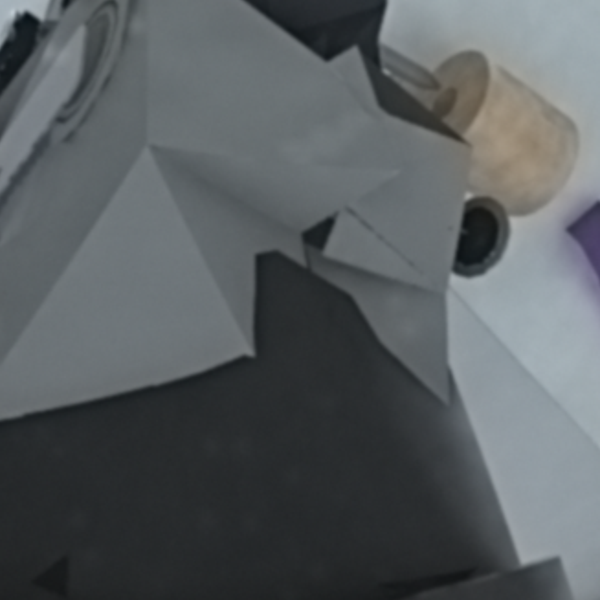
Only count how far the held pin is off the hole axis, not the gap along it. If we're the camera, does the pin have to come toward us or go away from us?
toward us
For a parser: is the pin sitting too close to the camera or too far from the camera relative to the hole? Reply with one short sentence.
It is too far from the camera.
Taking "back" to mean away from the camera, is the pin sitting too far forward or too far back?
too far back
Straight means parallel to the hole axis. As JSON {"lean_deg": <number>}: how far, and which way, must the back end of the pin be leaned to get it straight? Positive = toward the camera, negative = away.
{"lean_deg": -6.5}
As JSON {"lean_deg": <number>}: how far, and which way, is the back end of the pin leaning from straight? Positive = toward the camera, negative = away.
{"lean_deg": 6.5}
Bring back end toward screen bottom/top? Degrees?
Toward screen top, 3.3°
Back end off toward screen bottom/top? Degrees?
Toward screen bottom, 3.3°
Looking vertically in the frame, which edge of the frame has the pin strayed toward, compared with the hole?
The top edge
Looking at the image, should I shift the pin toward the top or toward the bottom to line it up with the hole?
Shift it toward the bottom of the image.
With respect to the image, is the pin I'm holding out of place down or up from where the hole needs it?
up
